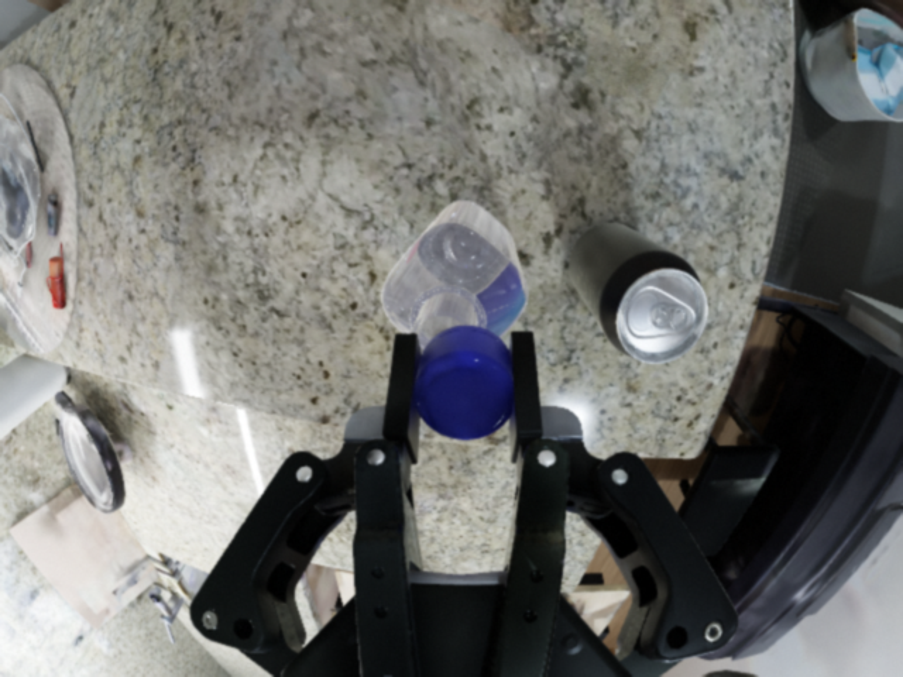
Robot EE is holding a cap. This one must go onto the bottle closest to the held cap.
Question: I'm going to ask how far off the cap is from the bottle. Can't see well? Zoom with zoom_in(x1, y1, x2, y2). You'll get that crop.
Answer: zoom_in(360, 260, 550, 450)
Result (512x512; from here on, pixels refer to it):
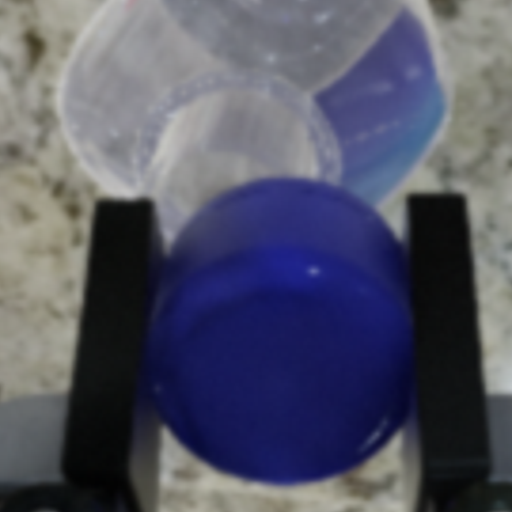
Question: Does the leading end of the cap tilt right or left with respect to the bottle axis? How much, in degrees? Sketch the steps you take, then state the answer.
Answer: Leading end at (287, 291)
20 mm back along its center line: (282, 375)
If it were straight, that would be at (277, 378)
The difference has a component of 3.6 px right
At about 9.12 px/mm, that's 3.6 / 9.12 = 0.4 mm
Its rear end leans asin(0.4 / 20) = 1° that way, so its leading end points left
=> left, 1°
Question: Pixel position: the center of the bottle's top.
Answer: (222, 223)
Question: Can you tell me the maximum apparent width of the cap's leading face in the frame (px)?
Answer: 248 px
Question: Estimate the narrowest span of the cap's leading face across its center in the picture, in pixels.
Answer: 219 px
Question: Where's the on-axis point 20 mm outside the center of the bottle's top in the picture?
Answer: (206, 291)
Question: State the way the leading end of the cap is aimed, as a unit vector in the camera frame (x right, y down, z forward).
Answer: [0.06, -0.40, 0.92]
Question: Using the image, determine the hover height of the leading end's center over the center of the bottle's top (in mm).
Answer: 18.4 mm
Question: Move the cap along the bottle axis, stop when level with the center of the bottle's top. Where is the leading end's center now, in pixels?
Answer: (293, 228)
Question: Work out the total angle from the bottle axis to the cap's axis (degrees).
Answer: 2°
